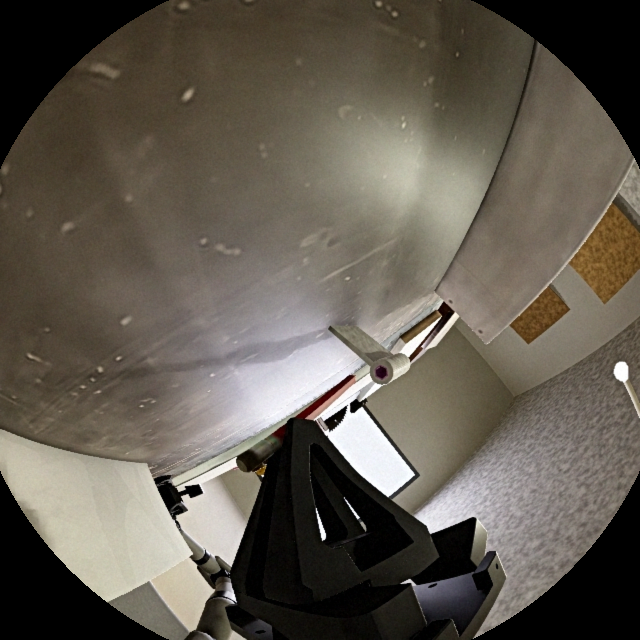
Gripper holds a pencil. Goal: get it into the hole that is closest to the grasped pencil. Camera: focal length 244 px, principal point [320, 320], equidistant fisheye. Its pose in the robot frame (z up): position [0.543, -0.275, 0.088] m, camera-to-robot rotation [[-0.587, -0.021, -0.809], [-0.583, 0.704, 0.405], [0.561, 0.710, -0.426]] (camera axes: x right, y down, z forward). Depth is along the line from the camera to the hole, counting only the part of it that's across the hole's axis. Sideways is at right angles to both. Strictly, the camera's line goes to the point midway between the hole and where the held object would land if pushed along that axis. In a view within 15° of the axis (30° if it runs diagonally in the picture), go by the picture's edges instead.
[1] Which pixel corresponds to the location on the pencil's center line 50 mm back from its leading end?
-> [325, 400]

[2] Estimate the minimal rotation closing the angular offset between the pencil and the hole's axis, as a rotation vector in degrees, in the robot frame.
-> [0, 10, 0]

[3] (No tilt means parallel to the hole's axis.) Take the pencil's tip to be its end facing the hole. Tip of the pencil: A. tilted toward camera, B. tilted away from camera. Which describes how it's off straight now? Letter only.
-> B

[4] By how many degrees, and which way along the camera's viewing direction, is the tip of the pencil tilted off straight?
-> 3.5° away from the camera

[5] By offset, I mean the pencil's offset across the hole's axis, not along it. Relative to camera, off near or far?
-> Far

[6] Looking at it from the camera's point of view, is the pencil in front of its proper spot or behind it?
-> behind

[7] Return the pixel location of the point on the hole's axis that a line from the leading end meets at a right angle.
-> [371, 376]

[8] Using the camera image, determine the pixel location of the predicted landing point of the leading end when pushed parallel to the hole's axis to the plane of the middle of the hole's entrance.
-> [366, 371]

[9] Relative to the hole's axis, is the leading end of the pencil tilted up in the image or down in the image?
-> up

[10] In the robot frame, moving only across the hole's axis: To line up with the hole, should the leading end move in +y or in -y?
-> -y

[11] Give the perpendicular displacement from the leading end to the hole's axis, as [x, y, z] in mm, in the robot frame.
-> [0.0, -9.7, 9.0]

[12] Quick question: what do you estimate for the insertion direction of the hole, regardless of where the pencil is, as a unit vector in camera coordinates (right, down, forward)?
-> [0.59, 0.02, 0.81]

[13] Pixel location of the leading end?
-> [355, 375]

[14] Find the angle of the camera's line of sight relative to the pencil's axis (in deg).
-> 27.5°
